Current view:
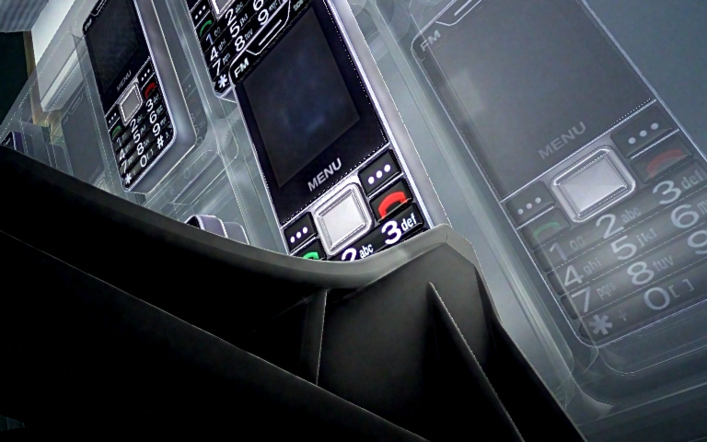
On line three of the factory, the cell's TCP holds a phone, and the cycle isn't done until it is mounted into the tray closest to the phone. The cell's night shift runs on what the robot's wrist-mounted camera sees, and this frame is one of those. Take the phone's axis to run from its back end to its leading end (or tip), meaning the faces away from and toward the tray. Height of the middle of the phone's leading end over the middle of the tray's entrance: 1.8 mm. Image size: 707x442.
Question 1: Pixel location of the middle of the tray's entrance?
(351, 239)
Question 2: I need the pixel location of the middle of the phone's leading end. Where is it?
(351, 170)
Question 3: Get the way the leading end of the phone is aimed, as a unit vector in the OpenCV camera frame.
[0.65, 0.05, 0.76]
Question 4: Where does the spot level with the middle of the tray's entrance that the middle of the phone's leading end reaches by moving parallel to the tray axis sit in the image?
(354, 170)
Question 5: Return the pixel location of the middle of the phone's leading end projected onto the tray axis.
(347, 239)
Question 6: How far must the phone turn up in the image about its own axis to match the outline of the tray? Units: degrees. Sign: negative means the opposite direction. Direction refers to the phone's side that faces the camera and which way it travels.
+1
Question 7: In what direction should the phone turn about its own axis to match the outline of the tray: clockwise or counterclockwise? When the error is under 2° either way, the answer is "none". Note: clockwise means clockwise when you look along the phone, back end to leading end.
none
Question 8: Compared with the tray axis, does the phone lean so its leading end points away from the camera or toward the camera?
toward
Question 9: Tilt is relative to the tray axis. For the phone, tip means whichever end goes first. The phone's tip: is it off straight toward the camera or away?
Toward, by 2°.
